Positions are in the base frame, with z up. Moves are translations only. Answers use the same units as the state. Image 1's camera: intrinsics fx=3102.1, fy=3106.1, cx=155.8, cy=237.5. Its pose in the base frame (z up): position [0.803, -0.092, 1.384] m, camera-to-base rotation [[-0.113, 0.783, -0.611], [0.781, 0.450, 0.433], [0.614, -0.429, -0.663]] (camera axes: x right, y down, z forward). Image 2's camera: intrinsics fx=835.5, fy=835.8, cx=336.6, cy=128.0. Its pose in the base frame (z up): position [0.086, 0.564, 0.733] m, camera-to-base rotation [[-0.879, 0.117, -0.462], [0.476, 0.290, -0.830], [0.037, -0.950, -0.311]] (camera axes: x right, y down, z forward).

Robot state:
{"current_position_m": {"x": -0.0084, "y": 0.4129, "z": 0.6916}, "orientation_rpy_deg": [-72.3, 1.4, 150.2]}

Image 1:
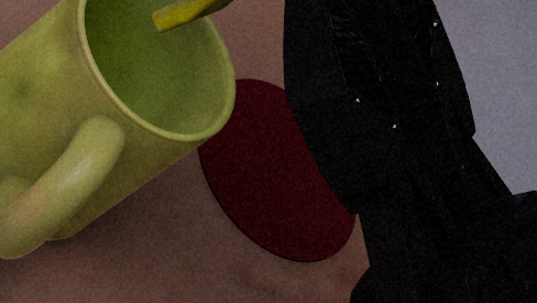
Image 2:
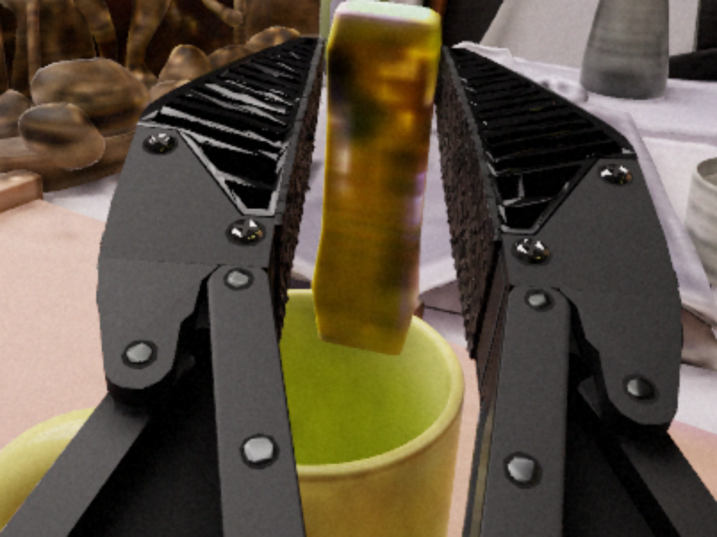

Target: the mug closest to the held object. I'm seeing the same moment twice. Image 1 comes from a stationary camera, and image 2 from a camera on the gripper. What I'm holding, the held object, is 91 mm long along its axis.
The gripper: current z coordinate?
0.6916

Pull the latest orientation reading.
[-72.3, 1.4, 150.2]

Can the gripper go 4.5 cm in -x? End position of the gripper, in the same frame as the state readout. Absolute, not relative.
{"x": -0.0534, "y": 0.4129, "z": 0.6916}

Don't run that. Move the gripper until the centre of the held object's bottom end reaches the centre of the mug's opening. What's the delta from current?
{"x": 0.0153, "y": 0.0000, "z": -0.0028}
